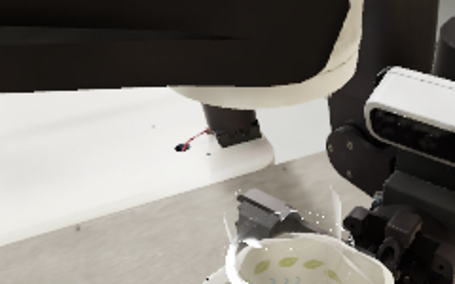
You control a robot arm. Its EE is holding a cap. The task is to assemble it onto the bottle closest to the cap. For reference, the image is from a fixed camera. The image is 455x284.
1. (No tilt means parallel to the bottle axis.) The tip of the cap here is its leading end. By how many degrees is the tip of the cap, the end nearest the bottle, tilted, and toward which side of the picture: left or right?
2.8° to the left

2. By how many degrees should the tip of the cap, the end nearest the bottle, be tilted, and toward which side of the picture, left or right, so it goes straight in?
2.8° to the right

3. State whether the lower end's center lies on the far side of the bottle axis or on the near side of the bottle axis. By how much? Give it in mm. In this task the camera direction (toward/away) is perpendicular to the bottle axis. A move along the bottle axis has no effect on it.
Far side, 0.8 mm

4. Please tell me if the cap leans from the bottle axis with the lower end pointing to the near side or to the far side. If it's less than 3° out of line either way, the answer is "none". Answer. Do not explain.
none

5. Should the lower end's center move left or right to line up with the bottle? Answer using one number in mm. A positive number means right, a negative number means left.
0.5

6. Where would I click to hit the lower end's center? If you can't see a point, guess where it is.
(259, 60)

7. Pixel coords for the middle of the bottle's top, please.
(282, 208)

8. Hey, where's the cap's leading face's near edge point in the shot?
(265, 109)

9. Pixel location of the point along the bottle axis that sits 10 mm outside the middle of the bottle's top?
(277, 168)

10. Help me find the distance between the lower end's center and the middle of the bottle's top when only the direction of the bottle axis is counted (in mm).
29.3 mm

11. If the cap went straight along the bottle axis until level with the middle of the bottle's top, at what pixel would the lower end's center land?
(280, 205)

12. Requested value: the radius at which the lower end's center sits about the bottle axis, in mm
1.0 mm
